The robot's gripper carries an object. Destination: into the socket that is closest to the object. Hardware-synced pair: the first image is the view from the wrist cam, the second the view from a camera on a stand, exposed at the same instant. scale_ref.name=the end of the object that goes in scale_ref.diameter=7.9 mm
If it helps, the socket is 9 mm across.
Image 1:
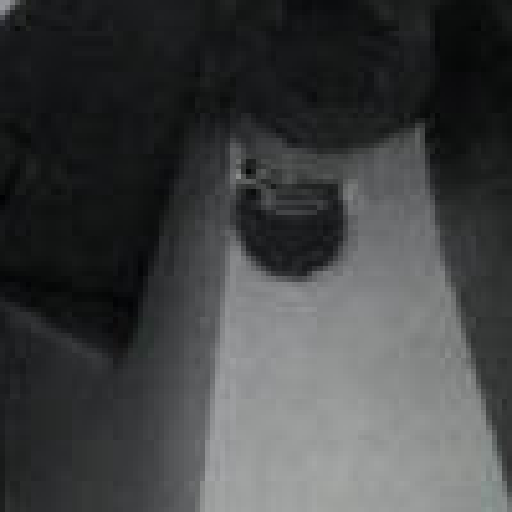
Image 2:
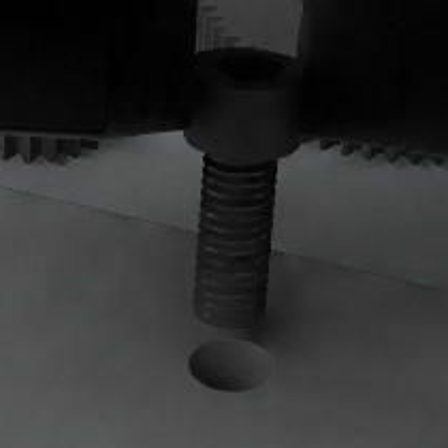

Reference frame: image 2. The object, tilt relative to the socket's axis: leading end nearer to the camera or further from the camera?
Nearer
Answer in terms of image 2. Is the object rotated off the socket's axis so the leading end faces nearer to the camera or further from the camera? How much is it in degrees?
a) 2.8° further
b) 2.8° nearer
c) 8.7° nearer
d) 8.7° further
c
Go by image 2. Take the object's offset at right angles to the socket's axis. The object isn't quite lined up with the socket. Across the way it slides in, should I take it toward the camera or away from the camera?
toward
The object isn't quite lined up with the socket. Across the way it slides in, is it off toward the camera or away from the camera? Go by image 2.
away
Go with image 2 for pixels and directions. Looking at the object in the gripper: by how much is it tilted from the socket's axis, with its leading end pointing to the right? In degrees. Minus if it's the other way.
-1.0
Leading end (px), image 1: (293, 157)
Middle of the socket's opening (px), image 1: (297, 211)
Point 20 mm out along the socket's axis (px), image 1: (316, 197)
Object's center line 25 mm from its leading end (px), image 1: (325, 58)
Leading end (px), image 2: (228, 311)
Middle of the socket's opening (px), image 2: (231, 364)
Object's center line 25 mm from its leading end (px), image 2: (245, 96)
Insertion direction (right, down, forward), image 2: [-0.04, 0.81, 0.58]
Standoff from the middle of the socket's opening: 0.4 cm
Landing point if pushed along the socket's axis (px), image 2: (226, 344)
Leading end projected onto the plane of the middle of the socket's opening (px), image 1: (289, 162)
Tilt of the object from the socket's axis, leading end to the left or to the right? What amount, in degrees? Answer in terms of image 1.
Left, 1.4°
